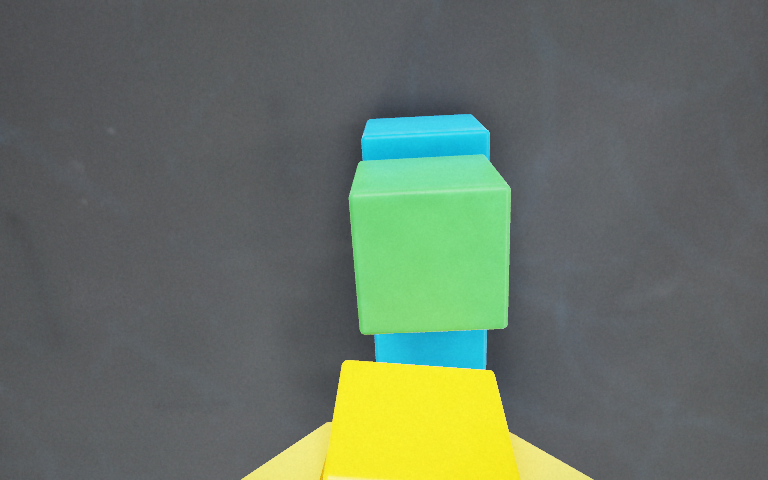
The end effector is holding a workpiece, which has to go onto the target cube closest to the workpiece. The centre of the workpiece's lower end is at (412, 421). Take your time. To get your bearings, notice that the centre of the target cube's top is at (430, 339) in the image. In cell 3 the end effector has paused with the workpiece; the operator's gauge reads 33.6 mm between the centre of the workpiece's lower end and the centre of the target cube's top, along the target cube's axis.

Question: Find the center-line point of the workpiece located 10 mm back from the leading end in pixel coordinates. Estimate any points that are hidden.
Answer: (413, 459)

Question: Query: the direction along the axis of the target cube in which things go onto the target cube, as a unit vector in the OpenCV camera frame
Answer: [0.01, -0.35, 0.94]

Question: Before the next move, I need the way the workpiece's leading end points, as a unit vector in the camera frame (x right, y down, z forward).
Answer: [0.03, -0.40, 0.92]

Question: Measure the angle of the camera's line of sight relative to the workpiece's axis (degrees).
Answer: 42

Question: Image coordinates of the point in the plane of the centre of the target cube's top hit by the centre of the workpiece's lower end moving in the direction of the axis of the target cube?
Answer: (407, 338)

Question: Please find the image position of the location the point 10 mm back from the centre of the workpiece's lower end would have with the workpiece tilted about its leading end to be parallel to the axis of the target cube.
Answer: (413, 456)

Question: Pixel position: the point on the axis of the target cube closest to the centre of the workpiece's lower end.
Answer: (441, 423)

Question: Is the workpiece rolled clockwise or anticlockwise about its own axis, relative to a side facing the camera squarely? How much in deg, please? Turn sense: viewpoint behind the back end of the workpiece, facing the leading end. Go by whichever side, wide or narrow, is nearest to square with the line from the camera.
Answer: 6° clockwise

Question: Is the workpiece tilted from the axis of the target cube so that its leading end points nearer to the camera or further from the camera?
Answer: Nearer

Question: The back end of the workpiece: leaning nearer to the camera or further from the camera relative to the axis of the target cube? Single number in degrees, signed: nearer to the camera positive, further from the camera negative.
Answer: -3

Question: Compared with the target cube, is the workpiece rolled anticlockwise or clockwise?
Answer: Clockwise

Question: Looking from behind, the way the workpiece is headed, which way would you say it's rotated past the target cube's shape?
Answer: Clockwise.

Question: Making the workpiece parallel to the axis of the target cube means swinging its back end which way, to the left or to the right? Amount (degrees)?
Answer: 1° right

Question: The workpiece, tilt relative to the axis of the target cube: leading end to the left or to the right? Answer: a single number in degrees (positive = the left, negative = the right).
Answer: -1

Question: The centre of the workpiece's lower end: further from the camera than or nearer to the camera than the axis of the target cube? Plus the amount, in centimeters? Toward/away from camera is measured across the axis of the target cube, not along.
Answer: 0.09 cm nearer
